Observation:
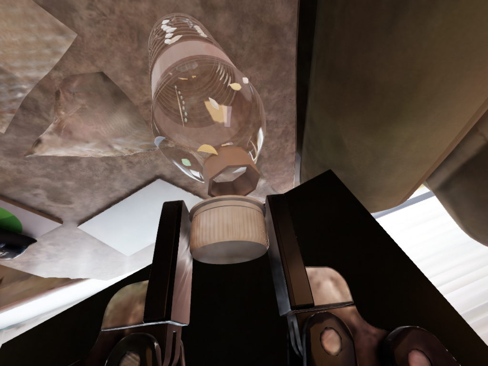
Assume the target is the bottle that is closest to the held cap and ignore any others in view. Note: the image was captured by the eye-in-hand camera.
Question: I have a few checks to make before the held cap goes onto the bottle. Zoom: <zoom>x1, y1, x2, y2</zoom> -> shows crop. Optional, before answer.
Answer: <zoom>150, 130, 290, 270</zoom>
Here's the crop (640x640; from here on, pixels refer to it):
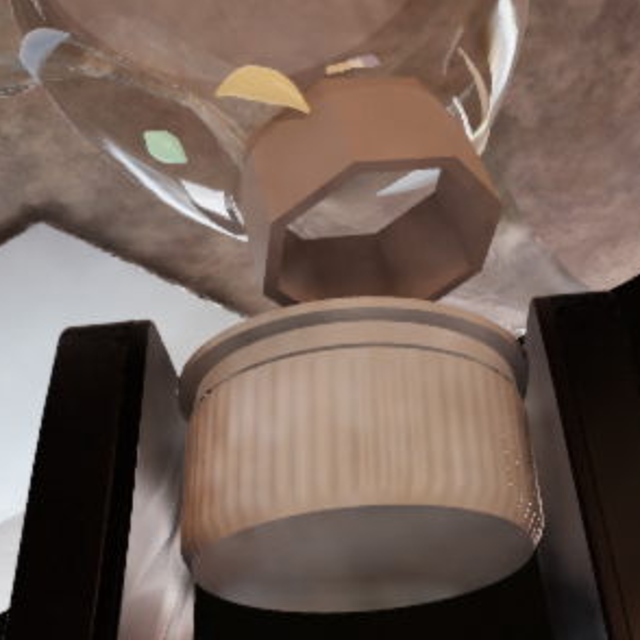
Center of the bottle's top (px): (384, 249)
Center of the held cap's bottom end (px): (357, 387)
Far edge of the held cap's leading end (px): (388, 453)
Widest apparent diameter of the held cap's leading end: 352 px
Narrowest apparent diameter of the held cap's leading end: 162 px
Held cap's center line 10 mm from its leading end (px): (362, 496)
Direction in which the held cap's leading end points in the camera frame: [-0.09, -0.81, 0.58]
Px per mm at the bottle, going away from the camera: 6.7
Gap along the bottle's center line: 12.4 mm
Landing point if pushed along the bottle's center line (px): (324, 283)

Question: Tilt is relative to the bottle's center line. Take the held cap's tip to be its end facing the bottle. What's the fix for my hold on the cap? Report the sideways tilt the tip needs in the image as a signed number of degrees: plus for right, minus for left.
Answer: -13°

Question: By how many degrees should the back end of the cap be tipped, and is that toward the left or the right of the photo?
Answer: 13°, toward the right.

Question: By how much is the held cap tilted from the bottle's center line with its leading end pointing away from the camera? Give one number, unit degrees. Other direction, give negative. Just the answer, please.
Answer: -4

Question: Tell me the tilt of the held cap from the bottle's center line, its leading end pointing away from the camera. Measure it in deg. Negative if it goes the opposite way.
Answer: -4

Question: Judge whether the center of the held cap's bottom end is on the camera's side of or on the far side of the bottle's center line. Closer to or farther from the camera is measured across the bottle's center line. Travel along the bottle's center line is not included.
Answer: Far side

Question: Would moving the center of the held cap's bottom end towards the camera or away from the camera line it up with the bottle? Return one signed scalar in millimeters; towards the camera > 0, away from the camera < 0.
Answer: 1.8
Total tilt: 14°
